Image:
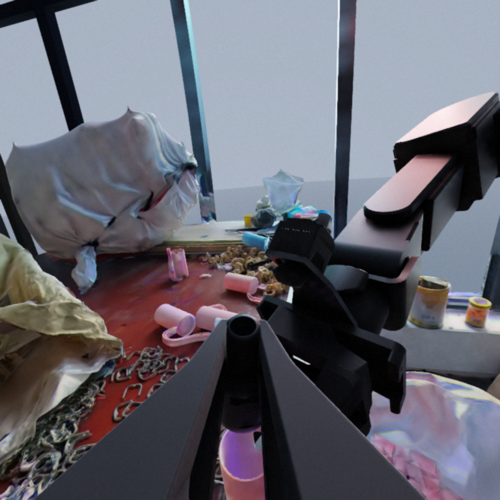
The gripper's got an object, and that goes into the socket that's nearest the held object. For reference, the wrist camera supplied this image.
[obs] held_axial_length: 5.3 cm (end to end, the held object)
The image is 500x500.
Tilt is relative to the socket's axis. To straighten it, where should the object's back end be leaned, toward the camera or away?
It should be leaned away from the camera.
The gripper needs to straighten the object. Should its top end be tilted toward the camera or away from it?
away
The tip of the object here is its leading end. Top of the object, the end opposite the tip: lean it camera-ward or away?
Away
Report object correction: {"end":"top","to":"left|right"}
{"end":"top","to":"left"}
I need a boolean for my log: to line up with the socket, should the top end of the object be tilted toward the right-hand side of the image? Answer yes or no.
no
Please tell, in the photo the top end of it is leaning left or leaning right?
right
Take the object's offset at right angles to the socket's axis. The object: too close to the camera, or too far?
Too far
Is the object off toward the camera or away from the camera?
away from the camera
